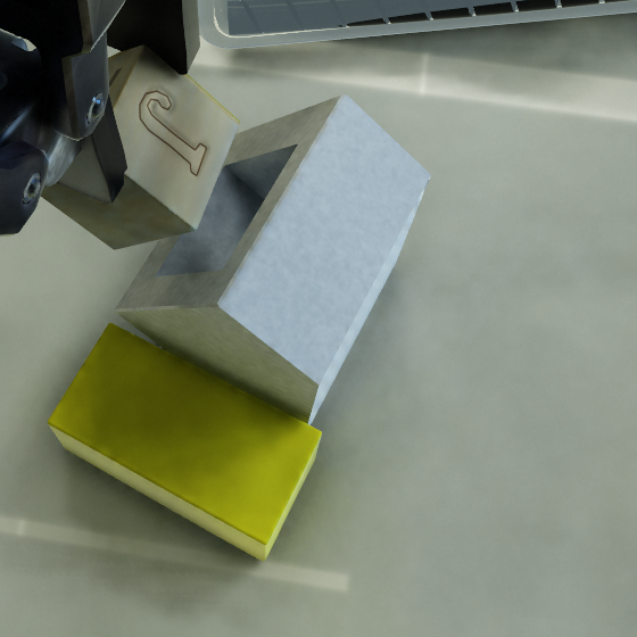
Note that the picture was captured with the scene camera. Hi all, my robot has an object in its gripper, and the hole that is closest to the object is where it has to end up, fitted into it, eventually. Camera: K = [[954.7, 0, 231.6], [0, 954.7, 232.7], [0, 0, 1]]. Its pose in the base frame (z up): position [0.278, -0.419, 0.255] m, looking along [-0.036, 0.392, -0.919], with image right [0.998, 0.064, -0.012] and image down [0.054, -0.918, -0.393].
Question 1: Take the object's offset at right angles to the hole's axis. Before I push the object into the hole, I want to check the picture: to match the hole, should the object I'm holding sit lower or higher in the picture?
higher

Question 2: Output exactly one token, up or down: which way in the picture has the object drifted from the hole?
down

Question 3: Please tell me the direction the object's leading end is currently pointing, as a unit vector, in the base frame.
[0.67, -0.27, -0.69]

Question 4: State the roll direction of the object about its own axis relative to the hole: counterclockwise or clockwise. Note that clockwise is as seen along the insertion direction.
counterclockwise

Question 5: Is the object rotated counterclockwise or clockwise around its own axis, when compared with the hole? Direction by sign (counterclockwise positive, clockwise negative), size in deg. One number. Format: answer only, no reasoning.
12

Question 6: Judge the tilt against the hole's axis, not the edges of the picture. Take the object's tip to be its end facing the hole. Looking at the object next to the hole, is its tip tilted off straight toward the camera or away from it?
Its tip is tilted off away from the camera.

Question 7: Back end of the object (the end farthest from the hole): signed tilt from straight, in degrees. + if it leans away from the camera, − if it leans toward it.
-10°

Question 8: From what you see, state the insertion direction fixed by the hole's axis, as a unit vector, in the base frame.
[0.74, -0.37, -0.56]

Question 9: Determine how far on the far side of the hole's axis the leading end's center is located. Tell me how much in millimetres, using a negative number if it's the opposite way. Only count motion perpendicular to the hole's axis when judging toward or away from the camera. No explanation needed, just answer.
-2

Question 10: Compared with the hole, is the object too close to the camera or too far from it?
Too close

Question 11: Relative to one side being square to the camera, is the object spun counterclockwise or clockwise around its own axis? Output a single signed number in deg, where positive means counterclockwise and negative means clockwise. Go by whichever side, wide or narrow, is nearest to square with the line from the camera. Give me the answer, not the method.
35

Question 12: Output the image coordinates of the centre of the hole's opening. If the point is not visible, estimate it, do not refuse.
[223, 212]

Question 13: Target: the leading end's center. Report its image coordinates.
[176, 187]

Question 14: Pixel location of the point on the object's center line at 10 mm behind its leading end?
[145, 161]

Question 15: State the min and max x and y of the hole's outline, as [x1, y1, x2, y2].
[153, 142, 299, 278]

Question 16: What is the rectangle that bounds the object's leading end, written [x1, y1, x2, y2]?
[113, 121, 241, 252]

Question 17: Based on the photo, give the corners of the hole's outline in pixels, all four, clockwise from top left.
[224, 165], [299, 142], [222, 269], [153, 278]

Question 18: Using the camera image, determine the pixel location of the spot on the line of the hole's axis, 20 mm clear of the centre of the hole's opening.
[159, 159]

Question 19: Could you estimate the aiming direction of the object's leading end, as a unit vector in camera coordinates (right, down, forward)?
[0.66, 0.56, 0.51]

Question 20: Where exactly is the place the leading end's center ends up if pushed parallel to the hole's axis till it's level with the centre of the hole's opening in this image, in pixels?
[219, 222]

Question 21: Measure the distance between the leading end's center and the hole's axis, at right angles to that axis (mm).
3
